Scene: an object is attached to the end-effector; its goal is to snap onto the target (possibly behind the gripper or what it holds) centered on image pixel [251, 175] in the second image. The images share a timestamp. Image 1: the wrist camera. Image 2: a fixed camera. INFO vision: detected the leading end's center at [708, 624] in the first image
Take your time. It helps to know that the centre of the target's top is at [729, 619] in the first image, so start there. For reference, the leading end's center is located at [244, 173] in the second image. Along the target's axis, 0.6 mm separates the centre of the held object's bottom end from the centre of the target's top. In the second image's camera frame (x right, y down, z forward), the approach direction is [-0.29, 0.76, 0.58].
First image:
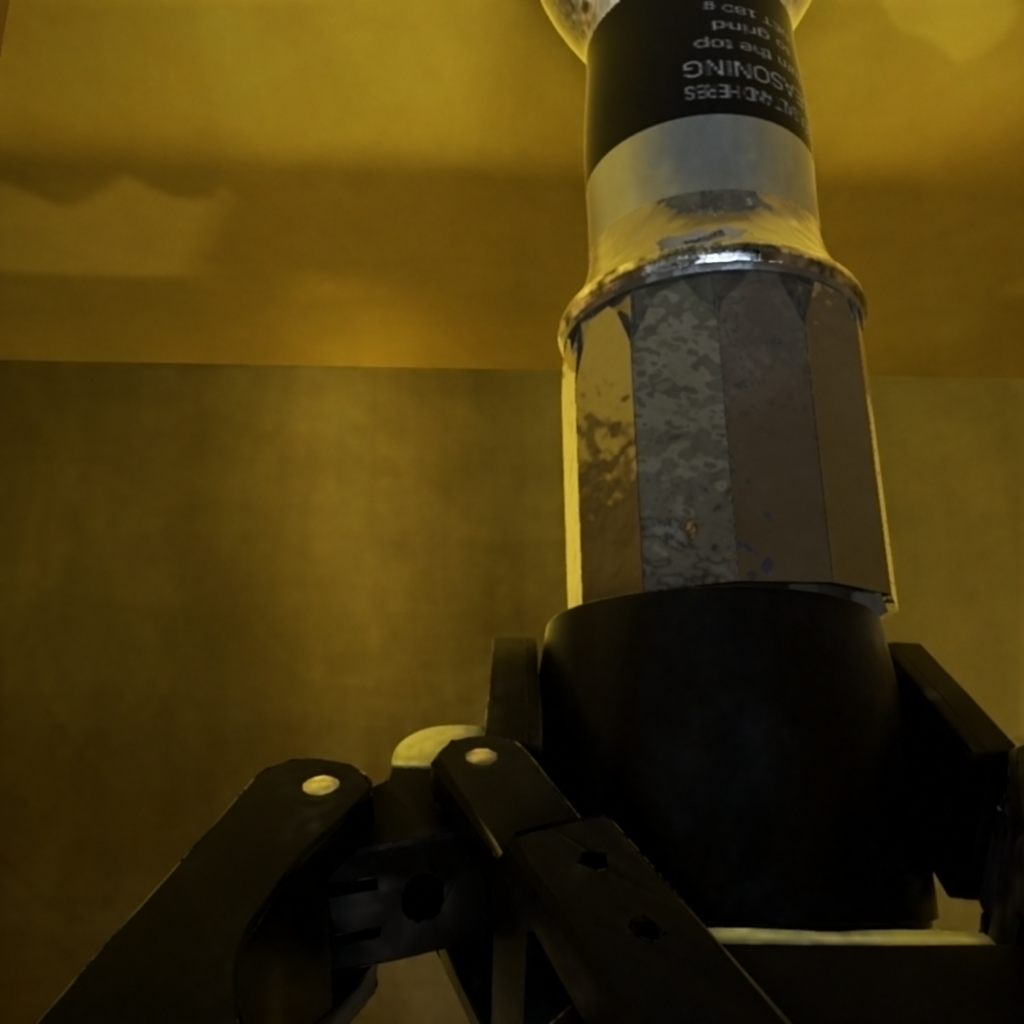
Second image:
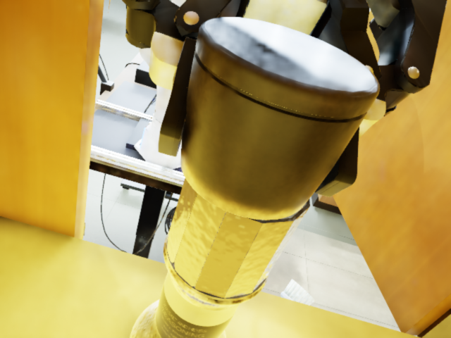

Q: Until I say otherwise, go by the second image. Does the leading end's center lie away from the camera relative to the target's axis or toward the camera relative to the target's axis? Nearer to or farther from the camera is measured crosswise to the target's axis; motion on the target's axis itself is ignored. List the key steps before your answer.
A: The second image: leading end at [244, 173], target at [251, 175]
The first image: leading end at [708, 624], target at [729, 619]
Let g be the gap along the axis, d the offset away from the second image's camera, and s the offset to the right in the second image
s ≈ -2.9 mm
In the second image it looks -0.4 mm out along the axis: 0.82 g + 0.57 d + 0.01 s = -0.4
In the first image it looks 0.6 mm out along the axis: 0.98 g - 0.18 d + 0.09 s = 0.6
Solving: g = 0.6 mm, d = -1.5 mm
Final answer: Toward
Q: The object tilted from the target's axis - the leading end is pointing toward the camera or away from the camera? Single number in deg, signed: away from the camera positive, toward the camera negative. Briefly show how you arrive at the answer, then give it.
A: Leading end at [244, 173]
50 mm back along its center line: [292, 50]
If it were straight, that would be at [296, 52]
The difference has a component of 0.1 px away from the camera
At about 0.9 px/mm, that's 0.1 / 0.9 = 0.1 mm
Its tail end leans asin(0.1 / 50) = 0° that way
Final answer: 0
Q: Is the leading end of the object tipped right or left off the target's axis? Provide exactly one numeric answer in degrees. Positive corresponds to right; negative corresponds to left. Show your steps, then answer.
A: Leading end at [244, 173]
50 mm back along its center line: [292, 50]
If it were straight, that would be at [296, 52]
The difference has a component of 3.7 px left
At about 3.23 px/mm, that's 3.7 / 3.23 = 1.1 mm
Its tail end leans asin(1.1 / 50) = 1° that way, so its leading end points right
Final answer: 1
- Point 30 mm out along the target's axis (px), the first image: [744, 820]
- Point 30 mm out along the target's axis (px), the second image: [280, 110]
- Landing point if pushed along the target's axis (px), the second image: [244, 174]
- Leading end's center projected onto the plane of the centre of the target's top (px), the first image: [708, 620]
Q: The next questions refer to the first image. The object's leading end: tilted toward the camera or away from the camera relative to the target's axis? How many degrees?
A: Away, 1°
